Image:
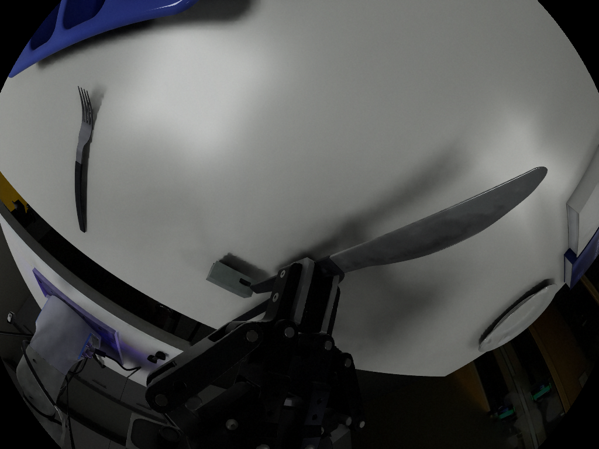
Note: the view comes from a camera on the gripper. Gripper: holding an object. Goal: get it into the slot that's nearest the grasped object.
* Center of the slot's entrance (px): (245, 282)
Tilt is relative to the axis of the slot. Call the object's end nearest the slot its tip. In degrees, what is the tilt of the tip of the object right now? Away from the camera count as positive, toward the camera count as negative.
-4.9°
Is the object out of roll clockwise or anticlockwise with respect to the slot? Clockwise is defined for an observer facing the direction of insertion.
Clockwise
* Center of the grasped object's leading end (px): (253, 289)
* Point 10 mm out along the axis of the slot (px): (248, 281)
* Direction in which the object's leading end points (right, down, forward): [-0.57, 0.35, 0.75]
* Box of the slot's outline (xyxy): [239, 278, 250, 286]
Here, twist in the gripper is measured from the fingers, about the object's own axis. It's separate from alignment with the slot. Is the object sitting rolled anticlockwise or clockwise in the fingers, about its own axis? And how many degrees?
16.1 deg clockwise
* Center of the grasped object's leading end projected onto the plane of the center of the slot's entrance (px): (250, 290)
